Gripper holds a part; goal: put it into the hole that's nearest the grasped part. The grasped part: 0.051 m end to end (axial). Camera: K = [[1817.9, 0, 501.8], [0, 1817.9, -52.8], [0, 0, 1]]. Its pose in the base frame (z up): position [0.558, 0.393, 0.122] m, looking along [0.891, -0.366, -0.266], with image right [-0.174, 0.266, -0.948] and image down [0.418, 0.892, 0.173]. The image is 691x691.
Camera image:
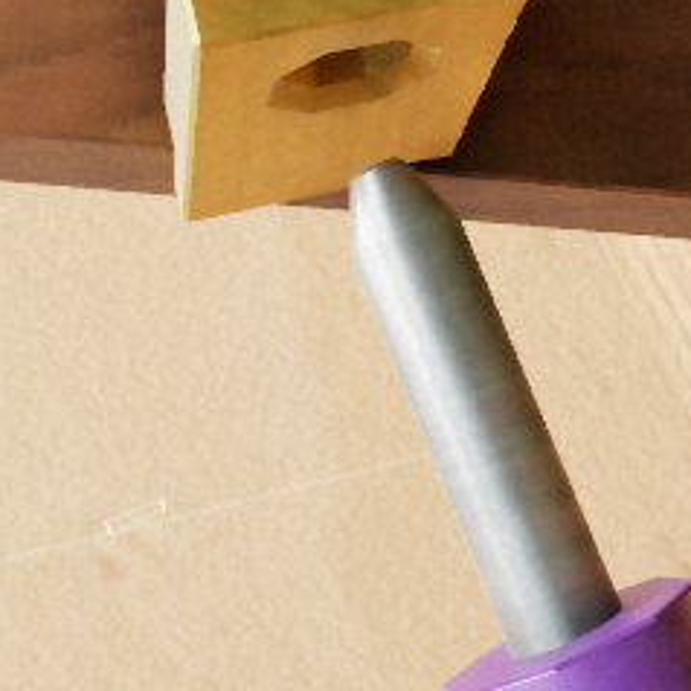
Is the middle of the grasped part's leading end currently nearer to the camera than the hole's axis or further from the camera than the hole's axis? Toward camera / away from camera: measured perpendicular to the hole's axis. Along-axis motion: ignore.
further

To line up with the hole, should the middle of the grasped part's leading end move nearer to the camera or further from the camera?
nearer

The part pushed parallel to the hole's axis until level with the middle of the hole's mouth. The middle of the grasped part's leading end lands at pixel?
x=363, y=118

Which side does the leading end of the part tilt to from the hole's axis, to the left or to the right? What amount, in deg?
left, 8°

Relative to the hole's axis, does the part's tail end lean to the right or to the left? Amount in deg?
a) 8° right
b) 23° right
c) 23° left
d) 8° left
a

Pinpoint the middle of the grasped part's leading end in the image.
x=375, y=165

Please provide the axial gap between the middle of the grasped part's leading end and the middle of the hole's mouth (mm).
2.6 mm

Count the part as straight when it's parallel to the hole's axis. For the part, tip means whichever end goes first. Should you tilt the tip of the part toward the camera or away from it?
away

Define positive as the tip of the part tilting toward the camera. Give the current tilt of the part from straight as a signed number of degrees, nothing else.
10

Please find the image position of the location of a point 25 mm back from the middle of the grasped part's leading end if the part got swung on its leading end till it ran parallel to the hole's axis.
x=503, y=663

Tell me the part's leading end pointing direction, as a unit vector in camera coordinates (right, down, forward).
[-0.39, -0.90, 0.18]

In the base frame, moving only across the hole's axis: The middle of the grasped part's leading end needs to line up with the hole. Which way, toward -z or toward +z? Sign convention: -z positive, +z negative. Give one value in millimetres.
-1.3

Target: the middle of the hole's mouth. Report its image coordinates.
x=353, y=76

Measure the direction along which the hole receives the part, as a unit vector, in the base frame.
[0.00, -1.00, 0.00]

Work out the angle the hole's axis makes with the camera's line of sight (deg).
71°

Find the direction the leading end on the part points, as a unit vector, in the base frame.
[-0.14, -0.98, 0.17]

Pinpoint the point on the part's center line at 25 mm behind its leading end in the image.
x=567, y=631

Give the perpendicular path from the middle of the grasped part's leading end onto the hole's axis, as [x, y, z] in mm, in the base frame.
[-6.9, 0.0, 1.3]
